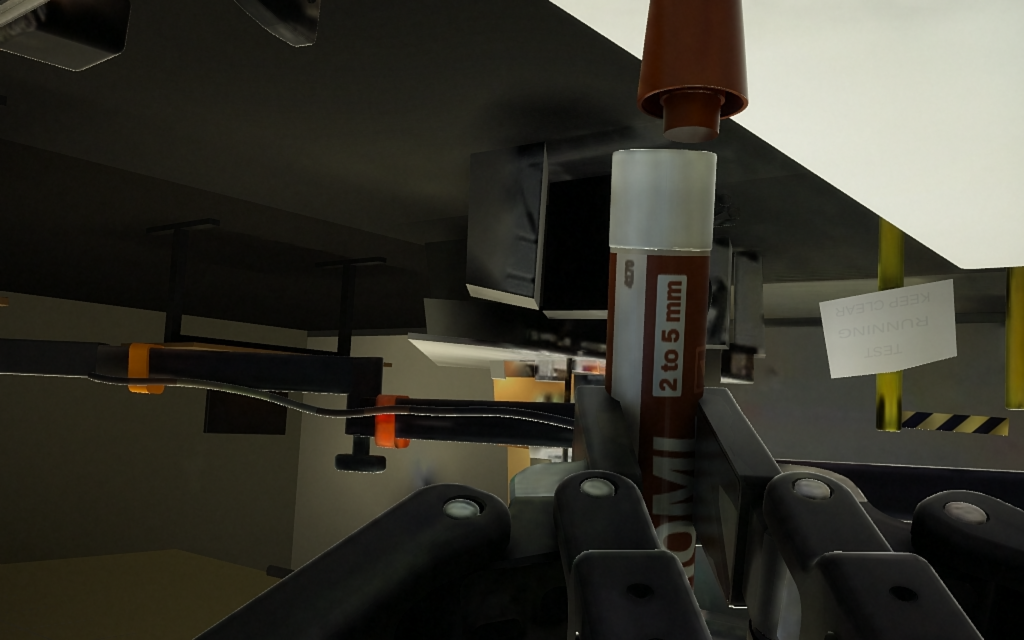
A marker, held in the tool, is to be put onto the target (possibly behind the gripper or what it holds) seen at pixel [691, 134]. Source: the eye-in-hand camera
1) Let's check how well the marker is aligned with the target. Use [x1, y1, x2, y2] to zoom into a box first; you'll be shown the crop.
[560, 90, 780, 310]
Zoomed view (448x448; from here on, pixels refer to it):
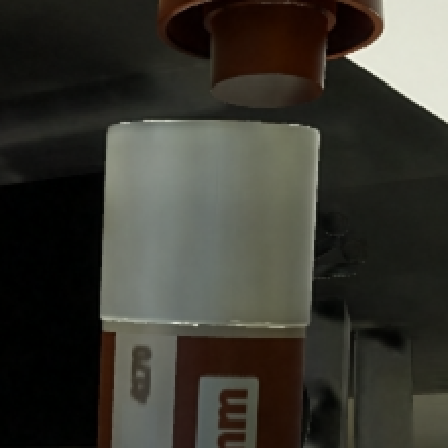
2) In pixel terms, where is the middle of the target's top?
(266, 91)
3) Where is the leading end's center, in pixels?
(212, 128)
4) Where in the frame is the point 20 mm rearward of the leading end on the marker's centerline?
(201, 362)
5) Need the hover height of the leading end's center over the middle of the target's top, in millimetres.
2 mm
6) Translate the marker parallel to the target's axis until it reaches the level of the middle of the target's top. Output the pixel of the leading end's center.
(213, 104)
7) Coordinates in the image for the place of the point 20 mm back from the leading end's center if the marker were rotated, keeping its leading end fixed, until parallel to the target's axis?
(204, 360)
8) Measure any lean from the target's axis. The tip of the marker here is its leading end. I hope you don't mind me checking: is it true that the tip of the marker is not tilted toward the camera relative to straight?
No
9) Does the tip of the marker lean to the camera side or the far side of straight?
It leans to the camera side, by 12°.
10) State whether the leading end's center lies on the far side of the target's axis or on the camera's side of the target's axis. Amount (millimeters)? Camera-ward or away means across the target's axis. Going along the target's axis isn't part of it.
far side, 4 mm
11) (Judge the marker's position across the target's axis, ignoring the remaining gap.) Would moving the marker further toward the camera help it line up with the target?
Yes
